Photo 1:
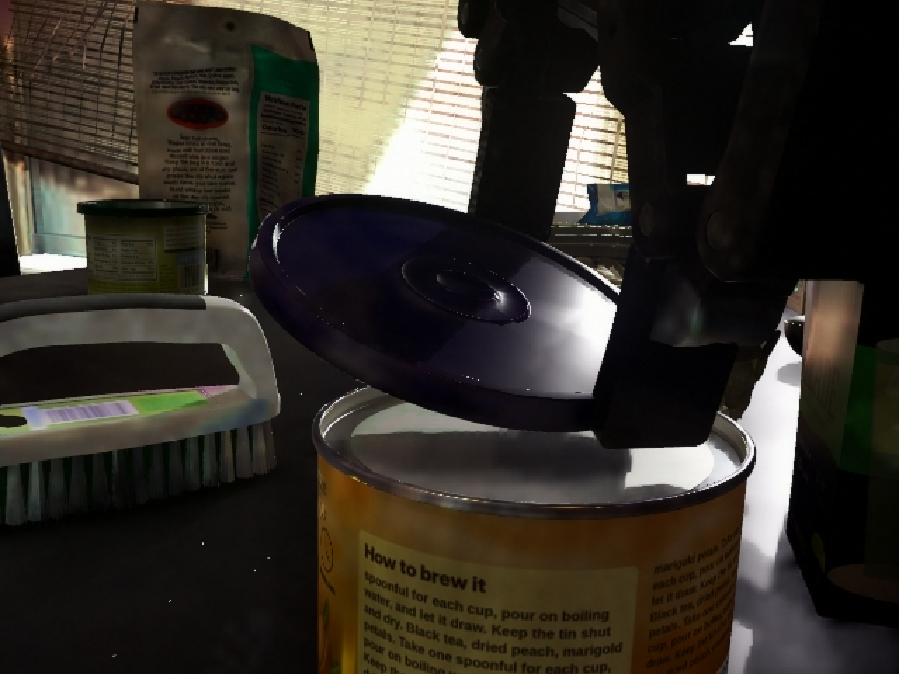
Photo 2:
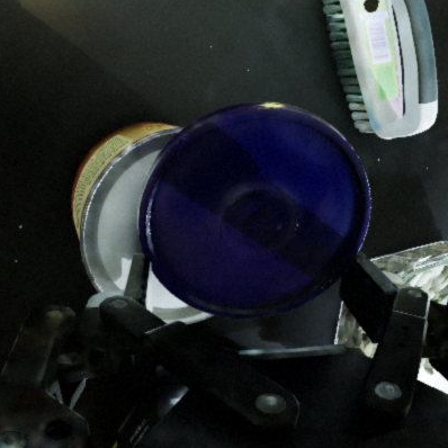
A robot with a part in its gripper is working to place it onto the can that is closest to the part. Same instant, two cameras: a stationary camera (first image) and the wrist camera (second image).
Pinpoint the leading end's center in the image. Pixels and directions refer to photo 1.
(457, 308)
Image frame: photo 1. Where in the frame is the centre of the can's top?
(530, 422)
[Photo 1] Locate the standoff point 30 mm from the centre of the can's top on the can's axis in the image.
(537, 273)
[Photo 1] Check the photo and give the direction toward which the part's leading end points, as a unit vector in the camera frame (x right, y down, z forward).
[-0.29, 0.85, 0.43]
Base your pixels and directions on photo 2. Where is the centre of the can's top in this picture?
(186, 234)
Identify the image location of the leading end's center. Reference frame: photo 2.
(256, 219)
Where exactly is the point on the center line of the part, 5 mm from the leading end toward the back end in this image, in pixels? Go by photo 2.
(259, 225)
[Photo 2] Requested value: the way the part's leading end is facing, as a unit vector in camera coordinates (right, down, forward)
[-0.01, -0.48, 0.88]
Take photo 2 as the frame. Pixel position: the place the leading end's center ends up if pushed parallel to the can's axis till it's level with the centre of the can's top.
(234, 206)
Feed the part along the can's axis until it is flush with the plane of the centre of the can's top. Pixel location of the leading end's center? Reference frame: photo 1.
(454, 396)
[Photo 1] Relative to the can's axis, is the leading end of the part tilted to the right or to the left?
left
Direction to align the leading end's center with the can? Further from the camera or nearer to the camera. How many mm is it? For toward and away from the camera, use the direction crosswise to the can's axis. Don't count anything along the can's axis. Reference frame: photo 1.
nearer, 16.8 mm
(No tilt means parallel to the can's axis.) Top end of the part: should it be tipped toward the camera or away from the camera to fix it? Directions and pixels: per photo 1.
away
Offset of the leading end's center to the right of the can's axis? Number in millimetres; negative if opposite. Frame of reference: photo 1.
-16.0
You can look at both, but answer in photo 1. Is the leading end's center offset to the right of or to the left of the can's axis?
left
